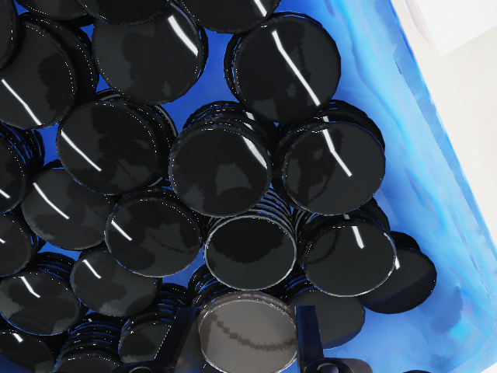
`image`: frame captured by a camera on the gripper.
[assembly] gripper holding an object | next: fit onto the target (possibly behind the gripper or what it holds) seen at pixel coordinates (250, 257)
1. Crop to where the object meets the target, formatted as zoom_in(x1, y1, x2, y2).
zoom_in(130, 143, 360, 373)
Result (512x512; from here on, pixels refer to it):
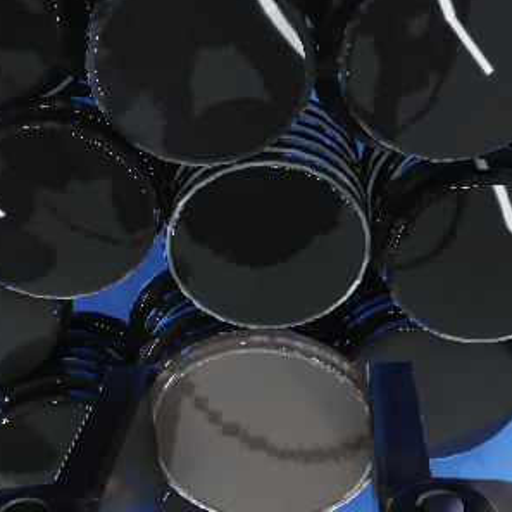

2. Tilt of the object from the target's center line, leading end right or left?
right

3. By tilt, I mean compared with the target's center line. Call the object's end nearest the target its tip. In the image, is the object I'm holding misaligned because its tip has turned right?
Yes

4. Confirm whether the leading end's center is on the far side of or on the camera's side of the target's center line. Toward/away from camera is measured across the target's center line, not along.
far side

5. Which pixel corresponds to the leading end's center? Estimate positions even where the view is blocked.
[264, 423]

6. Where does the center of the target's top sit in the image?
[268, 253]

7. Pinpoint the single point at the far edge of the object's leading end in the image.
[265, 509]

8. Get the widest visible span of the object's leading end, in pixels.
239

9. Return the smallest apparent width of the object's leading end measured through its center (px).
181

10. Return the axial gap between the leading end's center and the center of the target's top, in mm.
30

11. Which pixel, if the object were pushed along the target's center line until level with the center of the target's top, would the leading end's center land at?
[262, 296]

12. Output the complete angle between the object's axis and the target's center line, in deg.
5
